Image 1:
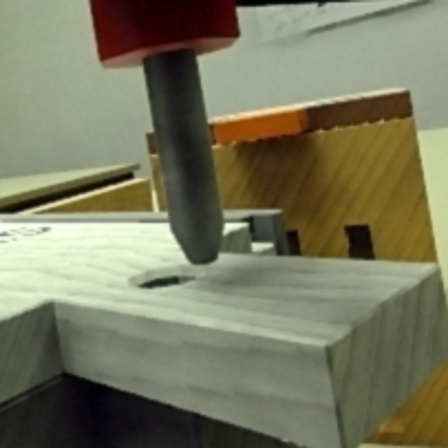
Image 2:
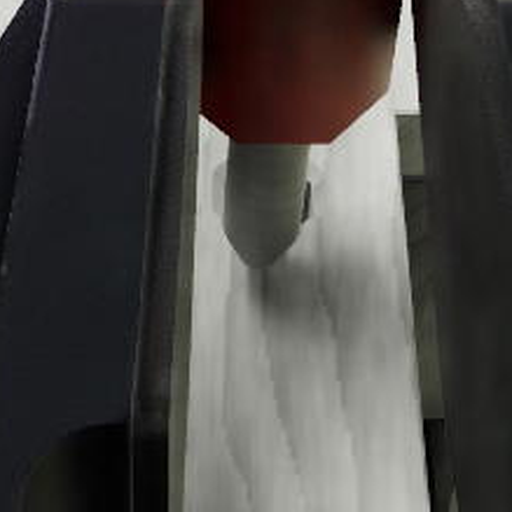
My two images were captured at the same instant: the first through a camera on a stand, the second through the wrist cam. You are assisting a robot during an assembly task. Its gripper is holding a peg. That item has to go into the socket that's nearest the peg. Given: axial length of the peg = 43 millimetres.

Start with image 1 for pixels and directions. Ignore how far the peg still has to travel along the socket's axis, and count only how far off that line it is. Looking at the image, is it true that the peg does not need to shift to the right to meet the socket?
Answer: Yes

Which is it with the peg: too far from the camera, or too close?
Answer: Too close to the camera, 5.8 mm.
